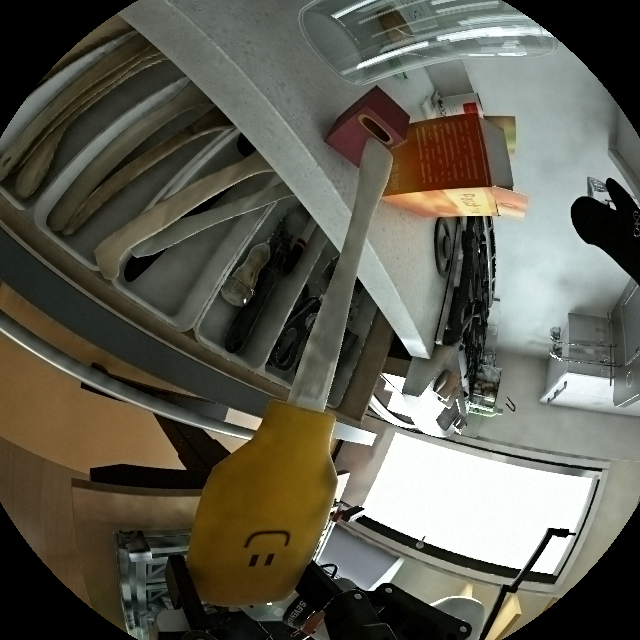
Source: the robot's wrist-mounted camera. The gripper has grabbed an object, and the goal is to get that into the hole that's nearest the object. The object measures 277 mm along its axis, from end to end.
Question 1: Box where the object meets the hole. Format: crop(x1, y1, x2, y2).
crop(300, 90, 460, 250)
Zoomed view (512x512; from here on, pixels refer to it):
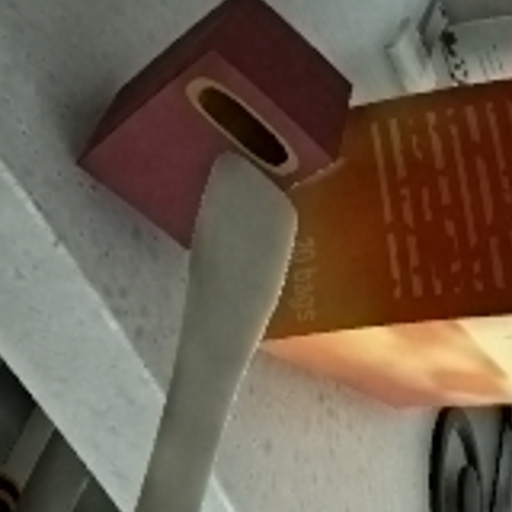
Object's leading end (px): (259,182)
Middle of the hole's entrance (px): (243,126)
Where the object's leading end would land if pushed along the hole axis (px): (266,160)
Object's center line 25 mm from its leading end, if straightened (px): (236,253)
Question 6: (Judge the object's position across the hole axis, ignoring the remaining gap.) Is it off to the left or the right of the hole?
right
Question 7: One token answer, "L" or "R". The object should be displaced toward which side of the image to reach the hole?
L
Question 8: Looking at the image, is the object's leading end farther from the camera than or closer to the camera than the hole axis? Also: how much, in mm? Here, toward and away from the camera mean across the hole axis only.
6.8 mm farther
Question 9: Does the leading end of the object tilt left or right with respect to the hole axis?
Left
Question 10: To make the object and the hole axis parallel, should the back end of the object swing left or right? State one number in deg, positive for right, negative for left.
-2
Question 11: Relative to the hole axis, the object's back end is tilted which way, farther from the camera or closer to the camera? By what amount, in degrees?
3 degrees closer
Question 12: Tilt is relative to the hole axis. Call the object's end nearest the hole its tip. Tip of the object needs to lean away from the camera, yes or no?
No
